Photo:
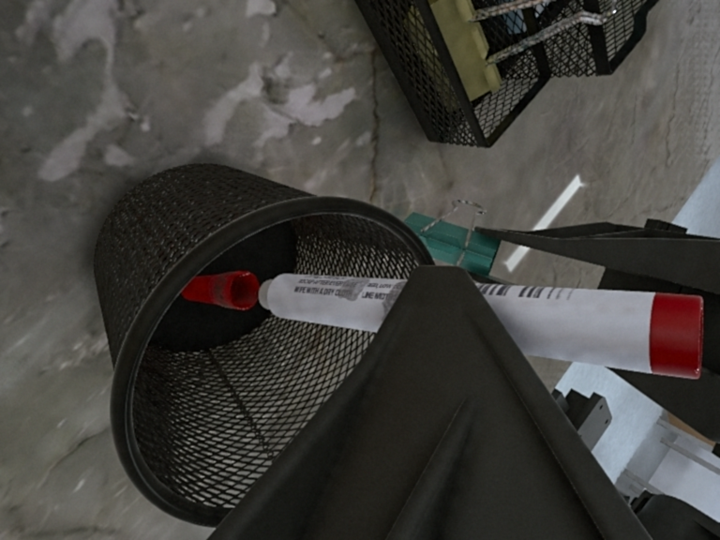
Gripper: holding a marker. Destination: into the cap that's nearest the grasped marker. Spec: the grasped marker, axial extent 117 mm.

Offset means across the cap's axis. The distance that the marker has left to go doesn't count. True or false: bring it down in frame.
False
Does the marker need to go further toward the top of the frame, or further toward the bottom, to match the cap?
Further toward the top
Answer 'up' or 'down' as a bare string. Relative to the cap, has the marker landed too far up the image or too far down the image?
down
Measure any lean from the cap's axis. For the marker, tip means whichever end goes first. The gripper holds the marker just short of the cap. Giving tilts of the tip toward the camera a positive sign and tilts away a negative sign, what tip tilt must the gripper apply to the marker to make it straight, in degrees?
+5.1°
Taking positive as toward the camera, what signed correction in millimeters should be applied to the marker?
-6 mm
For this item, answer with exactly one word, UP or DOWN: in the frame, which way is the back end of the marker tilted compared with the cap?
DOWN
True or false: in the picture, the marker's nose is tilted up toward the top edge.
True
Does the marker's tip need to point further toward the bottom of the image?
Yes
